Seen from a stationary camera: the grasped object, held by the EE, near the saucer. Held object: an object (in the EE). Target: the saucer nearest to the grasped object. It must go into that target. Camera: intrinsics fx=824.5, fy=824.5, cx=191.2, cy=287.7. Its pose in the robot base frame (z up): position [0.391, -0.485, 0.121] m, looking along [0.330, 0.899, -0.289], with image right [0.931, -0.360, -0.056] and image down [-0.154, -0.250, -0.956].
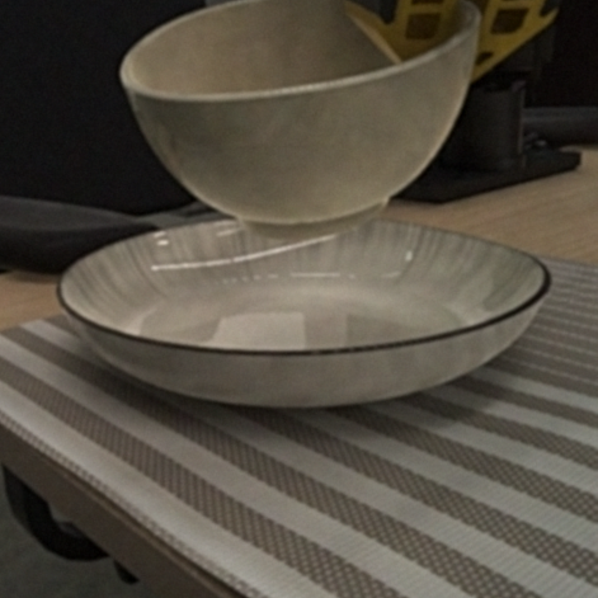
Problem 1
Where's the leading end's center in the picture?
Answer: (311, 205)
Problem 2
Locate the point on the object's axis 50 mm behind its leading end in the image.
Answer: (295, 79)
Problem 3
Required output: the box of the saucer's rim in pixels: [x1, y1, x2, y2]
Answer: [64, 221, 539, 353]
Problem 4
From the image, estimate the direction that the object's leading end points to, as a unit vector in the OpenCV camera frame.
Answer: [0.19, 0.83, 0.52]
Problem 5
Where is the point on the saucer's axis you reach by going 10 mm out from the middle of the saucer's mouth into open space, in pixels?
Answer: (293, 244)
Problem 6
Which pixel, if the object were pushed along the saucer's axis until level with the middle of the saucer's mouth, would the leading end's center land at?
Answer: (311, 264)
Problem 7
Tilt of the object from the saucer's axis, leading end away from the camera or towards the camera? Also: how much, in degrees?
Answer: away, 16 degrees
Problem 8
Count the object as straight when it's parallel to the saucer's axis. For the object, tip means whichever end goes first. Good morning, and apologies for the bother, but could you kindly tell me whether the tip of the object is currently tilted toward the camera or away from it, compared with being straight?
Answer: Away
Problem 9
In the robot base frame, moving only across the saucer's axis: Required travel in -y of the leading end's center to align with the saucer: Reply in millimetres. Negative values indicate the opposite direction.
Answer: 2.7
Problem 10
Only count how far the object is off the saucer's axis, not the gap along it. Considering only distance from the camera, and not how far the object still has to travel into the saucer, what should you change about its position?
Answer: Move it closer to the camera
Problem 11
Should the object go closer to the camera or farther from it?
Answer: Closer
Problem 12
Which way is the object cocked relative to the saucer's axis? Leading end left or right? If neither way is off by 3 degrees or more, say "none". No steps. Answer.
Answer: right
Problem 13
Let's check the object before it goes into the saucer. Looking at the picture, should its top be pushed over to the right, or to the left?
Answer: Right
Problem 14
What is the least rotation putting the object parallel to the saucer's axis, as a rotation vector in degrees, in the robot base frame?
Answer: [-11, 13, 0]
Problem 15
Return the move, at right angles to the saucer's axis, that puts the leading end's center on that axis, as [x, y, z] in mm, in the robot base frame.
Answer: [-9.2, -2.7, 0.0]
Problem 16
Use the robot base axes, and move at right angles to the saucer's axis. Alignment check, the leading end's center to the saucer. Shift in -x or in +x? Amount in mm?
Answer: -x, 9.2 mm
